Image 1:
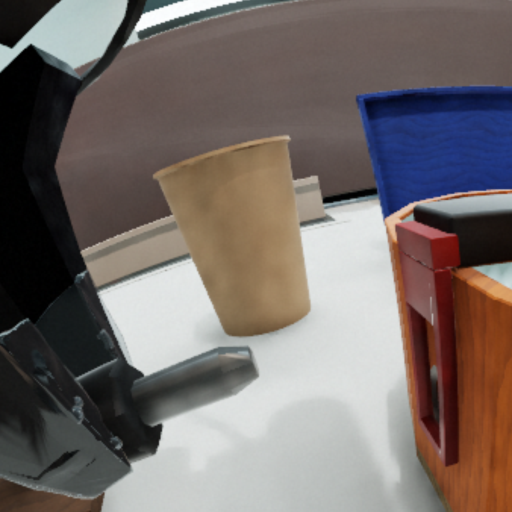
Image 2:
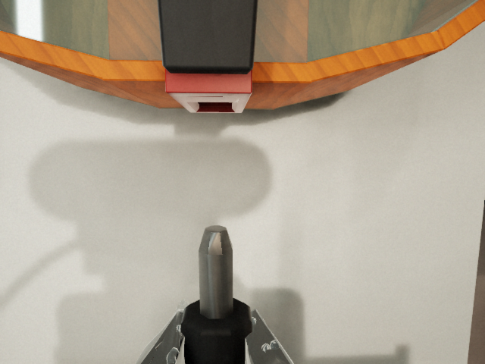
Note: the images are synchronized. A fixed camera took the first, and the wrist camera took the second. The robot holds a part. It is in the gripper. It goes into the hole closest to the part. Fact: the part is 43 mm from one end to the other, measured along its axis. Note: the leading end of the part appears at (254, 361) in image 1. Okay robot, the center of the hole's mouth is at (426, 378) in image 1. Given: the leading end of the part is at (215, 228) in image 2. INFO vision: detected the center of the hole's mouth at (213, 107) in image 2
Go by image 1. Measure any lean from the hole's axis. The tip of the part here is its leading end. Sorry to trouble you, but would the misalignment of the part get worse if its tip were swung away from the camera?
No
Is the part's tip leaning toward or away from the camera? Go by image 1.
It's leaning toward the camera.
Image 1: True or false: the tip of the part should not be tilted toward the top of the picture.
True
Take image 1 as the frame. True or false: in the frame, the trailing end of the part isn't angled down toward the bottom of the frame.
False
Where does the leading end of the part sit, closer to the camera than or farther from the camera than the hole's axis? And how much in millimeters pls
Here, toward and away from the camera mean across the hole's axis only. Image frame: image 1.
6.3 mm closer
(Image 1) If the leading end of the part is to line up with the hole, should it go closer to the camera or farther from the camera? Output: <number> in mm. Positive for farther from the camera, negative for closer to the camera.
6.3
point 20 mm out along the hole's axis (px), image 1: (323, 405)
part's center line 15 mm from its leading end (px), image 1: (173, 391)
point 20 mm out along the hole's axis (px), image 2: (214, 183)
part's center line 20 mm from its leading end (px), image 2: (216, 306)
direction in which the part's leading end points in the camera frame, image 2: [0.00, -0.98, -0.18]
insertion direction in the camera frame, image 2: [0.00, -0.99, -0.11]
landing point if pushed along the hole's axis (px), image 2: (214, 102)
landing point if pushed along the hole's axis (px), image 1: (421, 318)
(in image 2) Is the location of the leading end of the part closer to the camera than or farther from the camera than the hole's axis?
closer
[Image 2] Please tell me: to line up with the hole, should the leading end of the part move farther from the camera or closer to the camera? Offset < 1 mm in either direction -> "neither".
farther
